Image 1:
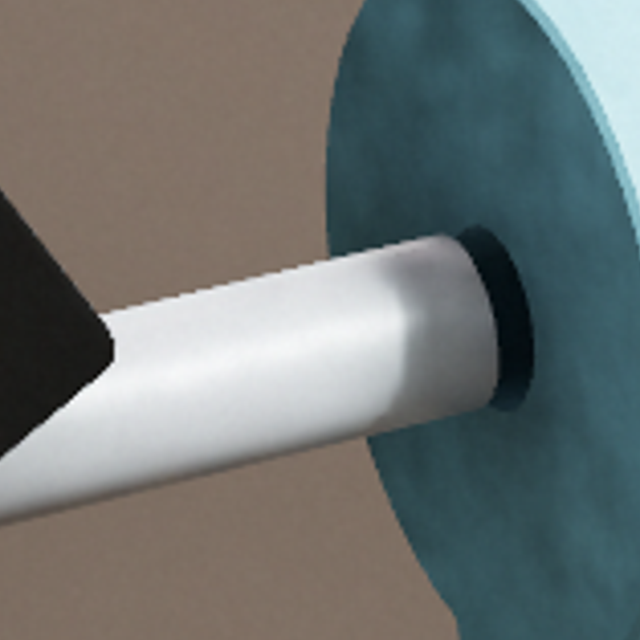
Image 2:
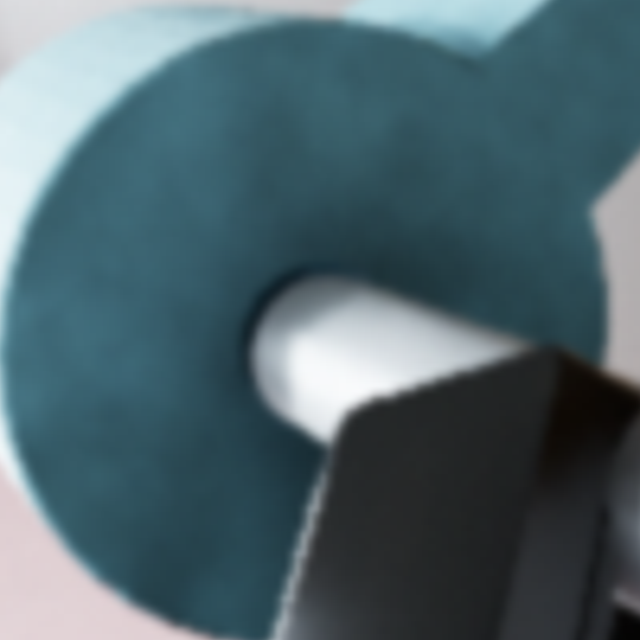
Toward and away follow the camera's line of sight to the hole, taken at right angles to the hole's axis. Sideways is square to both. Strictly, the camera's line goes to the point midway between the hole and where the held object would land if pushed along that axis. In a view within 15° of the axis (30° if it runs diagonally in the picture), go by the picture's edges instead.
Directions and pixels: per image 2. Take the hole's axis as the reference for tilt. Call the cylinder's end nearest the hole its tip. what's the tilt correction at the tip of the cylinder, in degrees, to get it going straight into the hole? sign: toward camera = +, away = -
-4°
